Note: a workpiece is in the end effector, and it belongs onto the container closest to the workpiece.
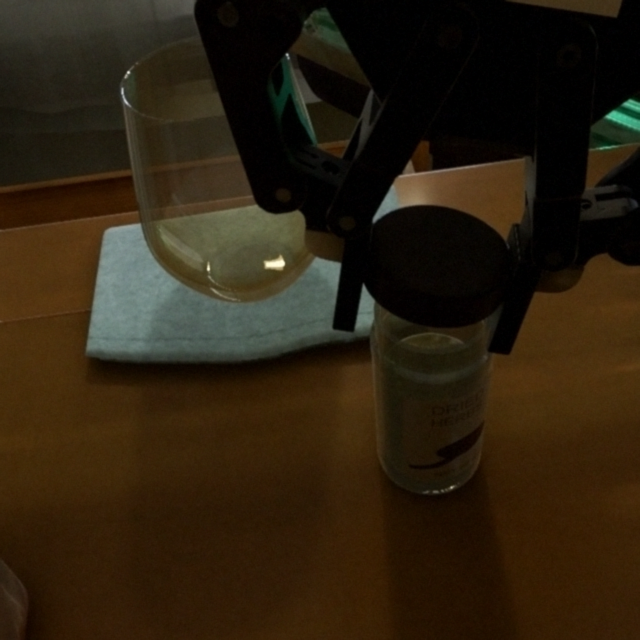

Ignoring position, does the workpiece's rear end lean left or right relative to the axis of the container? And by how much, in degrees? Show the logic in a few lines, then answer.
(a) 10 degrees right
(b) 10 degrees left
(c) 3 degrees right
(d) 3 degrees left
Lower end at [431, 277]
10 mm back along its center line: [438, 252]
If it were straight, that would be at [432, 253]
The difference has a component of 5.7 px right
At about 3.4 px/mm, that's 5.7 / 3.4 = 1.7 mm
Its rear end leans asin(1.7 / 10) = 10° that way, so its lower end points left
Final answer: a

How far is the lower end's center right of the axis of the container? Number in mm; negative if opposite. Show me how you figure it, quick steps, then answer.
Lower end at [431, 277], container at [433, 308]
Gap along the axis ≈ 13.6 mm
Pushed straight on, it lands at [430, 308]
Its miss has a component of 2.4 px left
Scale that way ≈ 3.14 px/mm
Offset = 2.4 / 3.14 = 0.8 mm
Final answer: -0.8

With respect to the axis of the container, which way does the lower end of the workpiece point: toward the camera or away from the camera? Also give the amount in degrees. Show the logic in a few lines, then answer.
If it were straight, the workpiece would be seen about 46° from end-on
It's seen about 50° from end-on
Its rear end leans 50 - 46 = 4° away from the camera, so its lower end points toward the camera
Final answer: Toward, 4 degrees

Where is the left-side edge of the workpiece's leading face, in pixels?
[361, 267]

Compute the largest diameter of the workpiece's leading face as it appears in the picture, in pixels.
144 px

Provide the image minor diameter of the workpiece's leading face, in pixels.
92 px

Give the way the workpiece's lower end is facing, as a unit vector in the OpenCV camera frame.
[-0.08, 0.70, 0.71]
